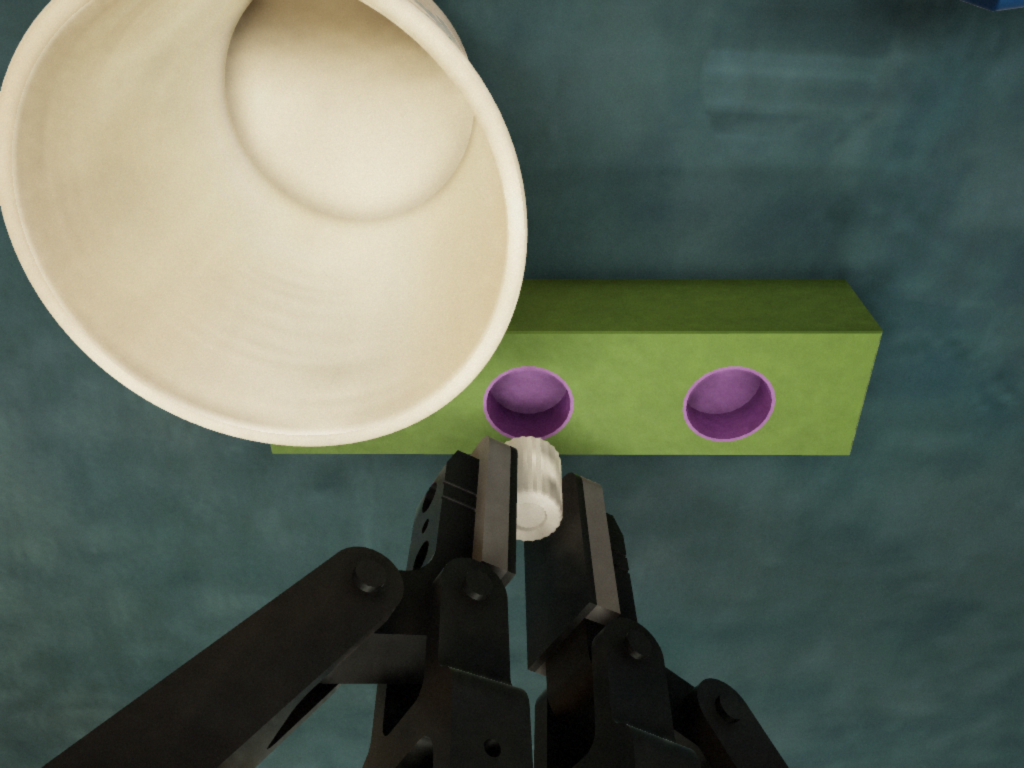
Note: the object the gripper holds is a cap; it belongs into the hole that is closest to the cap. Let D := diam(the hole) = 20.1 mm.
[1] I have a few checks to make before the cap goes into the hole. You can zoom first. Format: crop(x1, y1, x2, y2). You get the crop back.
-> crop(390, 330, 600, 540)
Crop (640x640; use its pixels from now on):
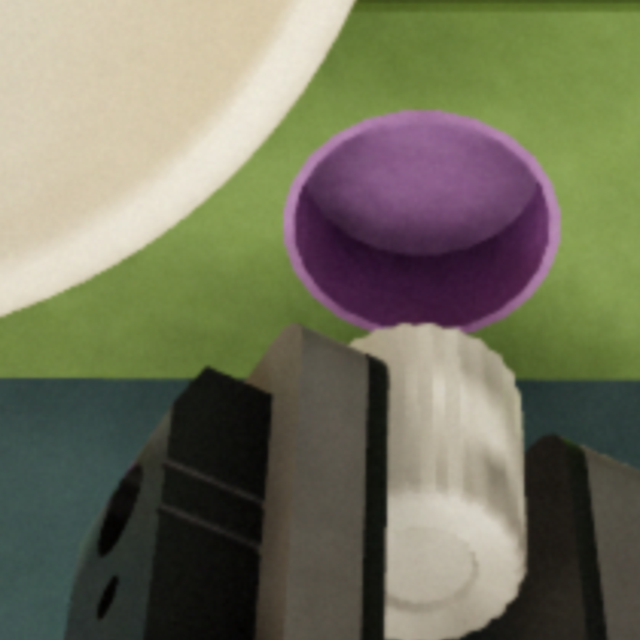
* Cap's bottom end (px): (416, 403)
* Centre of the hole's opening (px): (421, 228)
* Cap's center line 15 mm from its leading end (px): (420, 541)
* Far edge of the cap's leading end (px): (416, 483)
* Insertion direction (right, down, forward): [0.02, -0.54, 0.84]
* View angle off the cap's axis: 38°
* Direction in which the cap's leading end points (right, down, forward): [0.00, -0.55, 0.84]
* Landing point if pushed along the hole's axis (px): (417, 250)
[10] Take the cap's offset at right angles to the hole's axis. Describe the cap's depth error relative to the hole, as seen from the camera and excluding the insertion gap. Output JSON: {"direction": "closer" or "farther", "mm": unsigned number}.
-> {"direction": "farther", "mm": 2.1}
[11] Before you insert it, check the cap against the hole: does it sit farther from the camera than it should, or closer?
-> Farther
